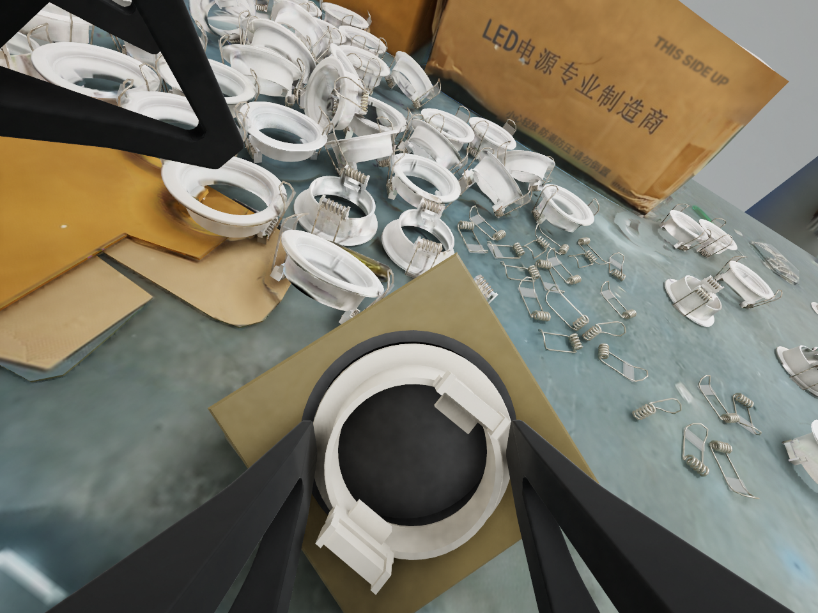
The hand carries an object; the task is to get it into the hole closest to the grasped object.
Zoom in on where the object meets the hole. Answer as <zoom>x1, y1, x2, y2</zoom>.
<zoom>250, 240, 620, 610</zoom>
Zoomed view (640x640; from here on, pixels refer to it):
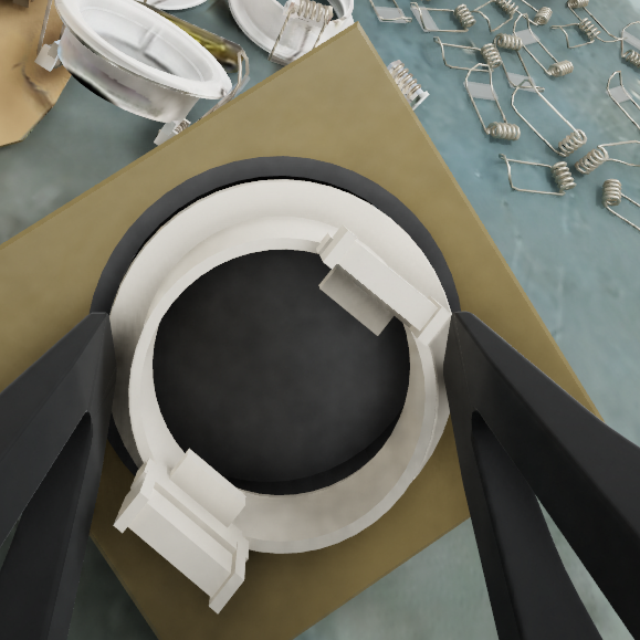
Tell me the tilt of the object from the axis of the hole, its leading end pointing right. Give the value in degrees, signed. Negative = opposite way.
3
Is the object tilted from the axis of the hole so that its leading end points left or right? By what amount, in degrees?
3° right
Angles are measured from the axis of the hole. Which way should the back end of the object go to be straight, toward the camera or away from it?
Away from the camera, by 5°.
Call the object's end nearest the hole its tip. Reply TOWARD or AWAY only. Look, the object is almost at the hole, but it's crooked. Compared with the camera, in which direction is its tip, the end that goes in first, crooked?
AWAY
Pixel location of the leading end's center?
[280, 354]
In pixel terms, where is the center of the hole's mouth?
[278, 345]
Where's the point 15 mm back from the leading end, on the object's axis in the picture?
[282, 385]
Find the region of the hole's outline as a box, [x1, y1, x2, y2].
[106, 176, 444, 514]
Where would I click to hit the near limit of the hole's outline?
[243, 179]
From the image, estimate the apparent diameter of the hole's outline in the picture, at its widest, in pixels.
344
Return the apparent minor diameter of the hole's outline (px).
332
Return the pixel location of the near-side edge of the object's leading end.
[245, 182]
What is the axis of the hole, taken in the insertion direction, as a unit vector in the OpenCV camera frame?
[-0.07, -0.01, 1.00]
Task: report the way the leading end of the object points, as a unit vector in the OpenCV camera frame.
[-0.01, 0.06, 1.00]
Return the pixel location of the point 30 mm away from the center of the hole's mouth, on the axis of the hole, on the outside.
[295, 426]
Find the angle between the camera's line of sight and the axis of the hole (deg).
21
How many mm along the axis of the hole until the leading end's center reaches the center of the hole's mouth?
4.8 mm
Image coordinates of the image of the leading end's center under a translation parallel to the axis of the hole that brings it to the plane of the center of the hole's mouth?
[278, 345]
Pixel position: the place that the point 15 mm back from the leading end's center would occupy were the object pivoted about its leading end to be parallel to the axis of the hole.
[289, 392]
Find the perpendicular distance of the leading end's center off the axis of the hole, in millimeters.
0.1
